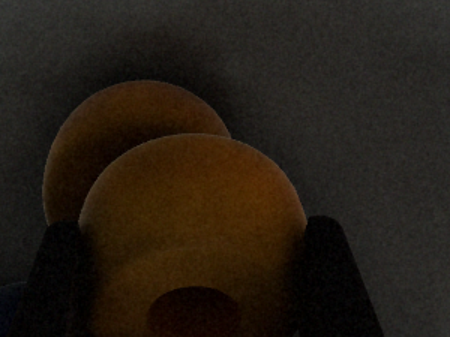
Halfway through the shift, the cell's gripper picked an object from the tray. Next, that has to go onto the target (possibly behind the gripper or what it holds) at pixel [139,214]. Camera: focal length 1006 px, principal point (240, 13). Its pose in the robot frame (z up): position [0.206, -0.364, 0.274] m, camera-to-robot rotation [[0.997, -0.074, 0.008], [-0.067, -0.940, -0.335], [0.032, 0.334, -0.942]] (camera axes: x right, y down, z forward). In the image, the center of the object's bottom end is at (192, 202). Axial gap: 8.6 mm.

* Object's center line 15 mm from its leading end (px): (193, 294)
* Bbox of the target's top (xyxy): [48, 133, 228, 290]
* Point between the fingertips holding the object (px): (192, 237)
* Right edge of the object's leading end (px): (291, 205)
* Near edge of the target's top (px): (144, 132)
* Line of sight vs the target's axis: 31.0°
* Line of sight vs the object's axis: 44.9°
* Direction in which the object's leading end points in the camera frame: [-0.05, -0.56, 0.82]
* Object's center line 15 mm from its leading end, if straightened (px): (190, 268)
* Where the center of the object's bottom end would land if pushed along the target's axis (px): (193, 170)
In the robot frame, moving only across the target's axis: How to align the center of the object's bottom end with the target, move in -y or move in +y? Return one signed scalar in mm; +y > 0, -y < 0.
-6.3
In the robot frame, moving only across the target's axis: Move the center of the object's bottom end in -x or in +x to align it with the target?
-x
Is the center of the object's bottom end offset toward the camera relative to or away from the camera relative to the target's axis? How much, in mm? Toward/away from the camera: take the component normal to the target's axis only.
Toward, 7.5 mm
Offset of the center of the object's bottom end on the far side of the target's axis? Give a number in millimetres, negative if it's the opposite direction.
-7.5
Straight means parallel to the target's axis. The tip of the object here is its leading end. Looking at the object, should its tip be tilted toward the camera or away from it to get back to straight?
away
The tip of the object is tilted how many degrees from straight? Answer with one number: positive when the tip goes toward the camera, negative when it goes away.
+14.7°
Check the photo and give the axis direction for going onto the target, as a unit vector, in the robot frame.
[0.00, 0.00, -1.00]
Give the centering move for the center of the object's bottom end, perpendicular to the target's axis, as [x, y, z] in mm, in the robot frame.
[-8.0, -6.3, 0.0]
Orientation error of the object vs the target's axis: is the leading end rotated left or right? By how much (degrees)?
Left, 2.4°
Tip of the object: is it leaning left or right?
Left.
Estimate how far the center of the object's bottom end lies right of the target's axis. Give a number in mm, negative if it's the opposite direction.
+6.9
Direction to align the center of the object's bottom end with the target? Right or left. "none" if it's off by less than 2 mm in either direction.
Left
